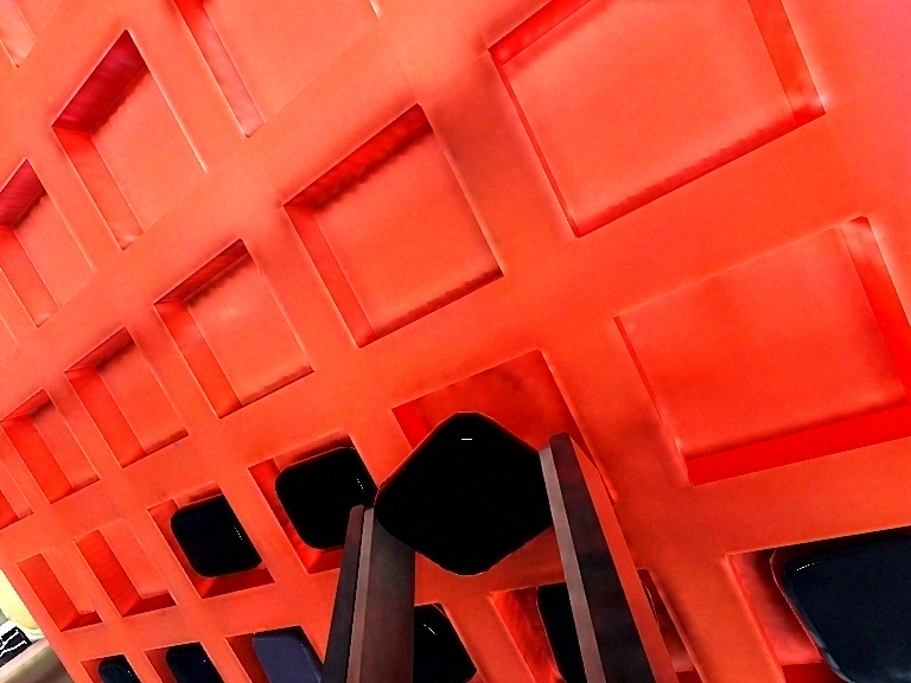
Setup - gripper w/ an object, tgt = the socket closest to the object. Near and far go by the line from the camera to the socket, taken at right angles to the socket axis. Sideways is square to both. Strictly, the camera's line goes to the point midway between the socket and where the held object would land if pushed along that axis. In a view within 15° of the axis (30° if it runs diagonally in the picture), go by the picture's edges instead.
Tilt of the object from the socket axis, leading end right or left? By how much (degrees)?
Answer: Left, 12°
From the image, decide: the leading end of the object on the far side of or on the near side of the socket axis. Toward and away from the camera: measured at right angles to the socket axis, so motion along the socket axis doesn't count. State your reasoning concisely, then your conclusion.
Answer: Leading end at x=469, y=484, socket at x=496, y=453
Gap along the axis ≈ 20.6 mm
Pushed straight in, it lands at x=490, y=444
Its miss has a component of 5.5 px to the near side
Scale that way ≈ 2.96 px/mm
Offset = 5.5 / 2.96 = 1.9 mm
Final answer: Near side
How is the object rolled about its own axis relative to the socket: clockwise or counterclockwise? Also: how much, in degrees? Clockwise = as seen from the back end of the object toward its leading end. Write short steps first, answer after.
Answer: Across its leading end, its midline runs from x=415, y=447 to x=521, y=519
Matched to the socket, that would run from x=434, y=434 to x=501, y=529
So it's rolled about 23° counterclockwise
Final answer: Counterclockwise, 23°
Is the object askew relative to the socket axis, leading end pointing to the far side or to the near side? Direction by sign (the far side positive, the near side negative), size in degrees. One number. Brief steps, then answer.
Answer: If it were straight, the object would be seen about 38° from end-on
It's seen about 45° from end-on
Its back end leans 45 - 38 = 7° to the far side, so its leading end points to the near side
Final answer: -7
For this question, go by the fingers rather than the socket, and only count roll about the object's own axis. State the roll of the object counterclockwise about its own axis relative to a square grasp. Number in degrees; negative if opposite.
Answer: 23
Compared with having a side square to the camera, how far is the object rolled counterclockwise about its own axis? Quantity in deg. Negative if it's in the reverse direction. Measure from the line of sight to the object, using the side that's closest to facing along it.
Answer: -29
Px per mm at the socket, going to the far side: 2.9
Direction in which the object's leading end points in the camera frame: [0.16, -0.44, 0.88]
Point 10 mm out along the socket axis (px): x=487, y=471
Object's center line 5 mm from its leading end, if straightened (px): x=463, y=496
